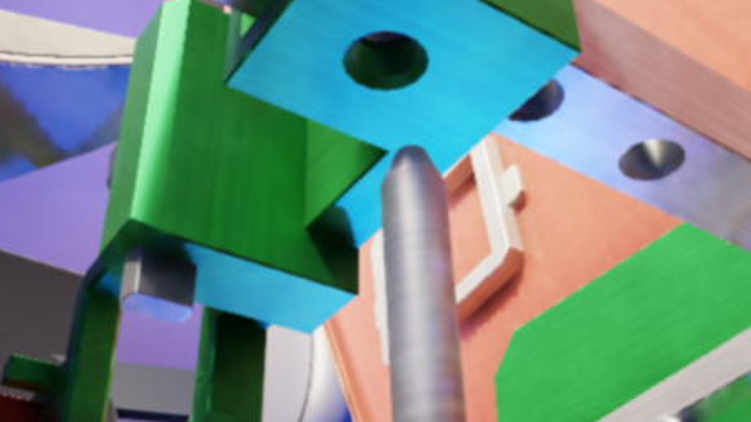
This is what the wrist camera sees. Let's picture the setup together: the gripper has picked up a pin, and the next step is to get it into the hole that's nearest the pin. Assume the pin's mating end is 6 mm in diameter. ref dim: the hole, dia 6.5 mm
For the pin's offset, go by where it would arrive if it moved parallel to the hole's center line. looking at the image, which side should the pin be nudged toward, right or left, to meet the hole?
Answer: left
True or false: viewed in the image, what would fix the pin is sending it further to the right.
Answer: False
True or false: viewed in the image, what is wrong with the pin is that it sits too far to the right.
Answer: True
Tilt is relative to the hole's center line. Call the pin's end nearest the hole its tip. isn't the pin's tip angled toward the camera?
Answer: yes
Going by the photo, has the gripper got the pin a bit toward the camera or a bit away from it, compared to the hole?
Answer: A bit toward the camera, 0.6 mm.
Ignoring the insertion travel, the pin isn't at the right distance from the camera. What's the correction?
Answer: Move it farther from the camera.
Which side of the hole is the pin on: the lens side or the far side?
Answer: the lens side
